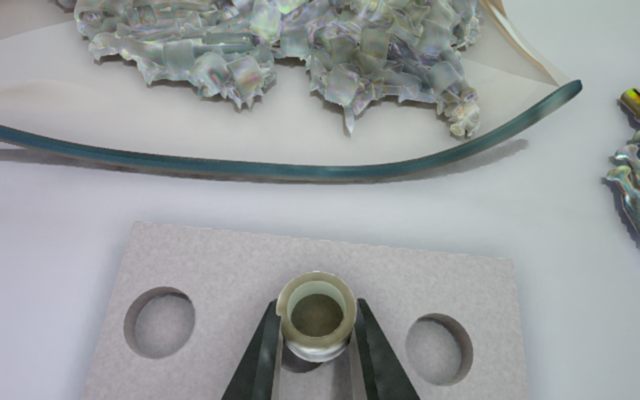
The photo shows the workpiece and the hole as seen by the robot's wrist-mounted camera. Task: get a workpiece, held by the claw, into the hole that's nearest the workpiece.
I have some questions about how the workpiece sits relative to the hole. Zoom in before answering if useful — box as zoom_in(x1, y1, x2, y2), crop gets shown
zoom_in(230, 220, 410, 400)
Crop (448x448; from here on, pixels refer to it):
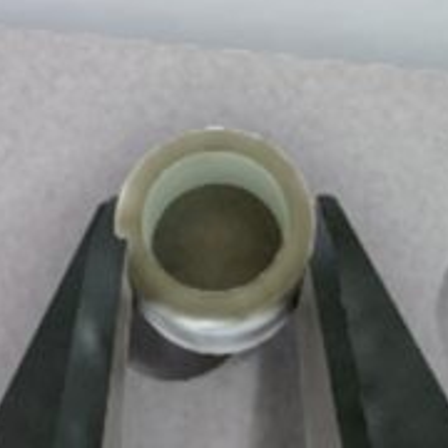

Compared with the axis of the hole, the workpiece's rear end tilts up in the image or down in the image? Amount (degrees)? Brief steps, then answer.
Leading end at (218, 267)
10 mm back along its center line: (215, 226)
If it were straight, that would be at (226, 253)
The difference has a component of 27.1 px up in the image
At about 13.85 px/mm, that's 27.1 / 13.85 = 2.0 mm
Its rear end leans asin(2.0 / 10) = 12° that way, so its leading end points down in the image
Final answer: Up, 12 degrees

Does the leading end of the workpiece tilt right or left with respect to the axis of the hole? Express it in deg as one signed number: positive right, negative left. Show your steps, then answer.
Leading end at (218, 267)
10 mm back along its center line: (215, 226)
If it were straight, that would be at (226, 253)
The difference has a component of 10.6 px left
At about 13.38 px/mm, that's 10.6 / 13.38 = 0.8 mm
Its rear end leans asin(0.8 / 10) = 5° that way, so its leading end points right
Final answer: 5

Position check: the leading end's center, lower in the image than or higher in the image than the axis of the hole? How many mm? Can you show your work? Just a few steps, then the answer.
Leading end at (218, 267), hole at (175, 286)
Gap along the axis ≈ 7.1 mm
Pushed straight in, it lands at (214, 275)
Its miss has a component of 10.9 px up in the image
Scale that way ≈ 11.72 px/mm
Offset = 10.9 / 11.72 = 0.9 mm
Final answer: Higher, 0.9 mm
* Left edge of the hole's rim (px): (88, 286)
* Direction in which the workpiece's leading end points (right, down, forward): [0.02, 0.57, 0.82]
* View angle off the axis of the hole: 5 degrees
